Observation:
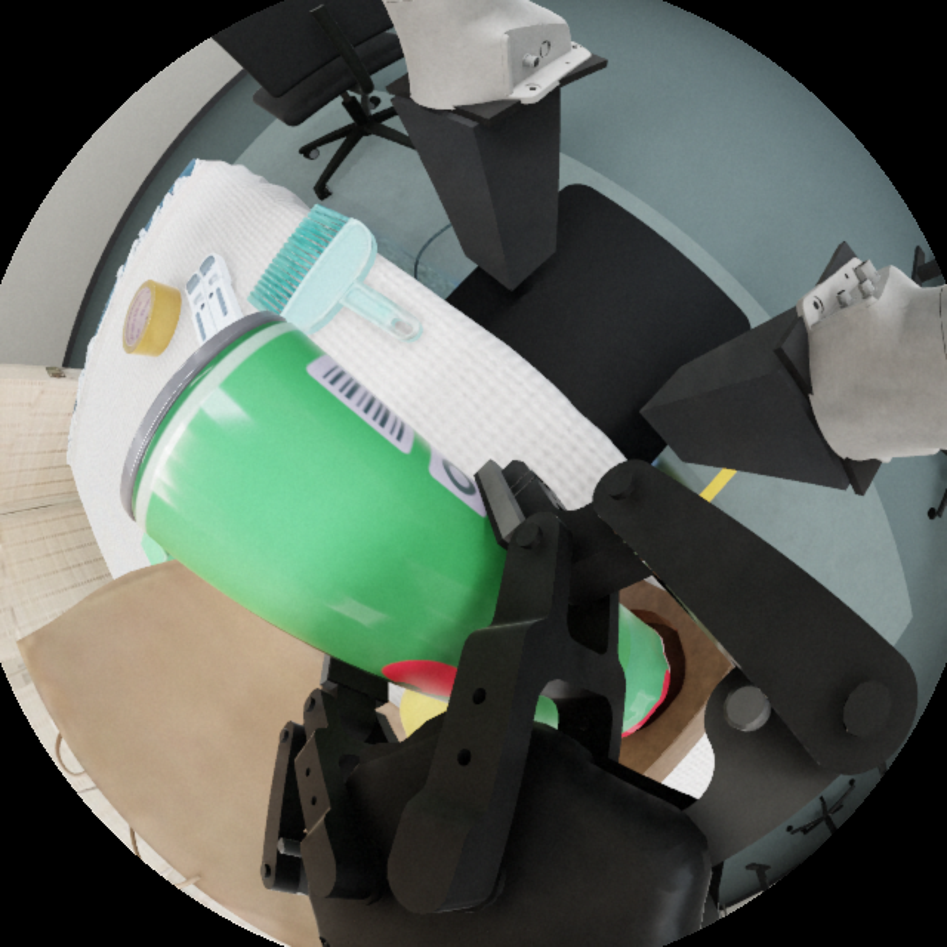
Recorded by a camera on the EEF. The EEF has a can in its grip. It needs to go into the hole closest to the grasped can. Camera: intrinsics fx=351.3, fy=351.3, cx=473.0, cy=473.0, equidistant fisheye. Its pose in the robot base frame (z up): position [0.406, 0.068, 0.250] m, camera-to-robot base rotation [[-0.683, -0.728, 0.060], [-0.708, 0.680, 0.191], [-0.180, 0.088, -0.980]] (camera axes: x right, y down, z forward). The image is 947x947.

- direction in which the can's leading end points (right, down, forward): [0.69, 0.60, 0.41]
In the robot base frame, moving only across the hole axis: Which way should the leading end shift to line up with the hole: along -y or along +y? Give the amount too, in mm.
-y, 8 mm
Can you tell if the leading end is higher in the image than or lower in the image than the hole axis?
lower
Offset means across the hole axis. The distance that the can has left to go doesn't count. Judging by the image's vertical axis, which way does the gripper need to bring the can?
Up
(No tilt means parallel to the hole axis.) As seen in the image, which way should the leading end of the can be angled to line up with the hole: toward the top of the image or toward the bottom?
bottom
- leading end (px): (607, 677)
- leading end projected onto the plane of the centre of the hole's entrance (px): (611, 679)
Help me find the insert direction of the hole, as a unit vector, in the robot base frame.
[-0.90, 0.00, -0.44]
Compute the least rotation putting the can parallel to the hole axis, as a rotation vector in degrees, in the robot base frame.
[0, 2, 0]
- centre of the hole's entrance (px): (622, 670)
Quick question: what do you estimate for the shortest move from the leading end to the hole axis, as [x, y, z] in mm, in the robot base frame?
[0.5, -7.6, -1.1]
